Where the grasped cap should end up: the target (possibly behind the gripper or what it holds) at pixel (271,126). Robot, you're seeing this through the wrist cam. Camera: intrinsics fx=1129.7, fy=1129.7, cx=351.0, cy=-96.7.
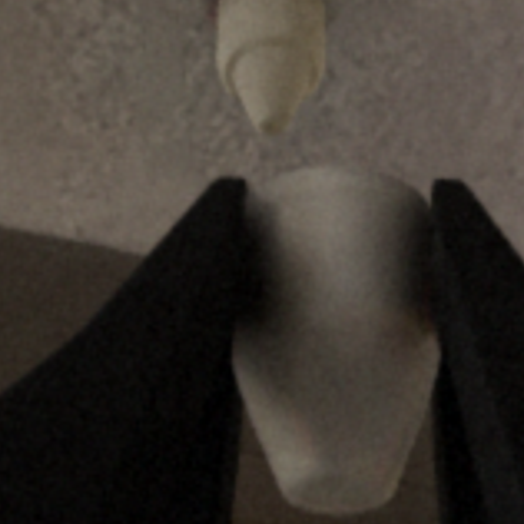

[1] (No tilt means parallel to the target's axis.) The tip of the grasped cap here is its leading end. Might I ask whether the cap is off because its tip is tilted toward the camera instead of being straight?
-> Yes
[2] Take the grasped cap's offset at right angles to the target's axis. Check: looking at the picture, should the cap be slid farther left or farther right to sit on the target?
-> Farther left
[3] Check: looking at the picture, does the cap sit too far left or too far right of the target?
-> Too far right
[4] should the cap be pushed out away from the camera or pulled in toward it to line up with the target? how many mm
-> pushed out away from the camera, 4.2 mm
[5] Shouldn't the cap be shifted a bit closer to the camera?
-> No
